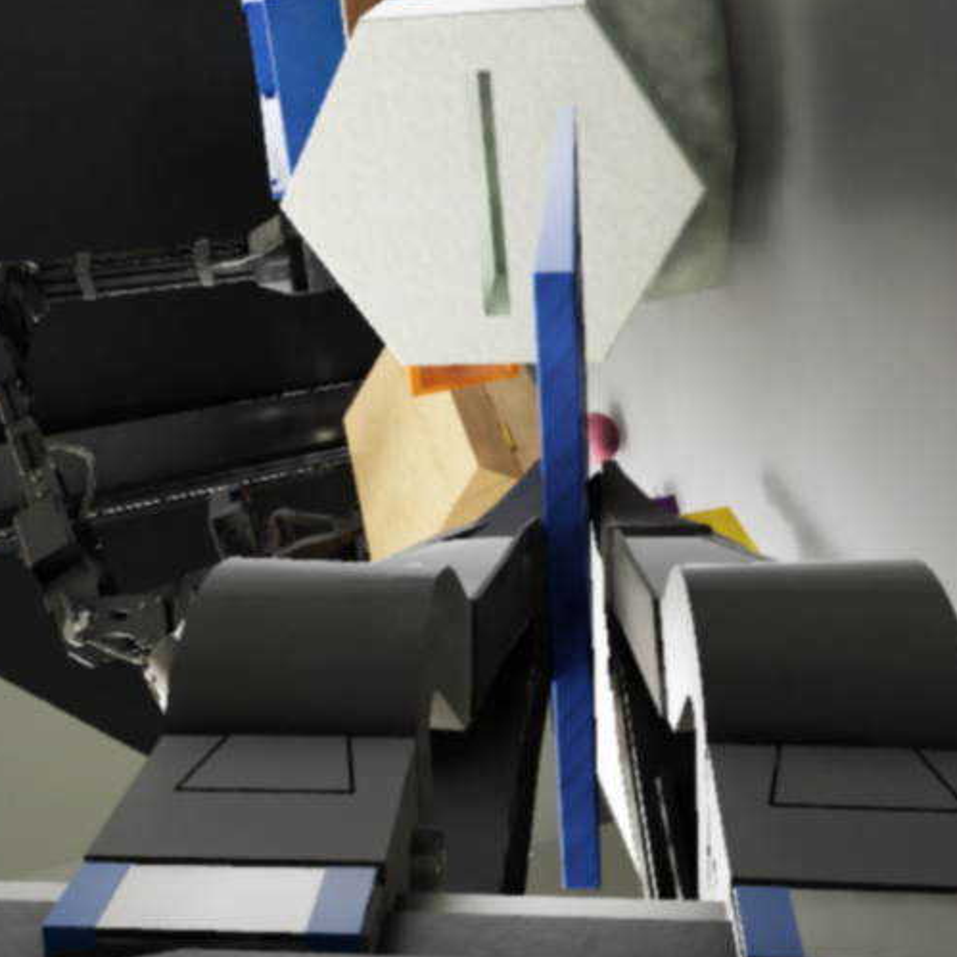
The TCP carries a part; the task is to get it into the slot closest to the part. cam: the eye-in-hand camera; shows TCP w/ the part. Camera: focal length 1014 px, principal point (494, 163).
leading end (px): (573, 239)
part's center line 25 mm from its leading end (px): (572, 259)
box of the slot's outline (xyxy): [461, 69, 511, 316]
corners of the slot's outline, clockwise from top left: (461, 70), (490, 69), (511, 315), (484, 316)
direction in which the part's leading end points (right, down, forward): [0.08, -0.16, 0.98]
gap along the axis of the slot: 25 mm
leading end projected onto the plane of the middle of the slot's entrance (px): (575, 210)
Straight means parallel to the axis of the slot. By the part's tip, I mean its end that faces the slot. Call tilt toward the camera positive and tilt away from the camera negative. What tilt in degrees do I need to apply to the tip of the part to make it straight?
+9°
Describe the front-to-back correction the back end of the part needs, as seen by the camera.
Leaning away from the camera
